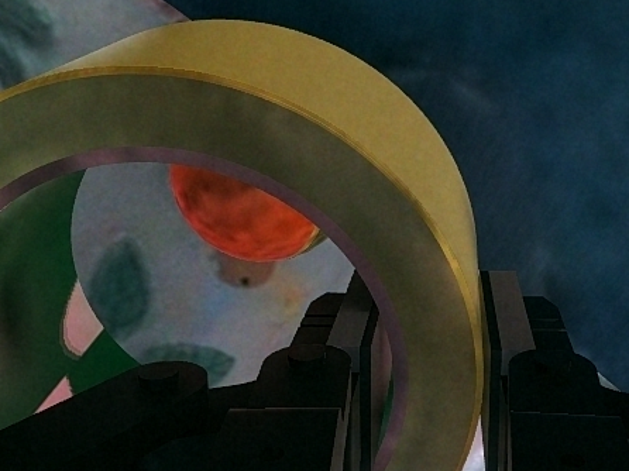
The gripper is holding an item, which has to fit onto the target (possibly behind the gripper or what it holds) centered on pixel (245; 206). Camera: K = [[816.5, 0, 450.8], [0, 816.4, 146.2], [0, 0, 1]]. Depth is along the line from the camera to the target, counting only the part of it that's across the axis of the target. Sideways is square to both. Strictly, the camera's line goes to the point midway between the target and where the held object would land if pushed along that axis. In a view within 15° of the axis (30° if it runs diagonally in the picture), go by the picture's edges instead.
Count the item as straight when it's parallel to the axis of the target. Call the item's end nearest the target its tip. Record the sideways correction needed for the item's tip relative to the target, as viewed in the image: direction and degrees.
Left, 2°

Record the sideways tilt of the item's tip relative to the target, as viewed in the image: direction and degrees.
Right, 2°

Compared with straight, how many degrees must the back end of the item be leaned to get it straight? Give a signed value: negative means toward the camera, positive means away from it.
+3°

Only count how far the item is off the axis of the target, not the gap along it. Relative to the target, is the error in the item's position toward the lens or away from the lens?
Away from the lens

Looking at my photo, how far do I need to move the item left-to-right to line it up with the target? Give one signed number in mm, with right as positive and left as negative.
-4.4 mm

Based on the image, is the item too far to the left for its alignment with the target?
No
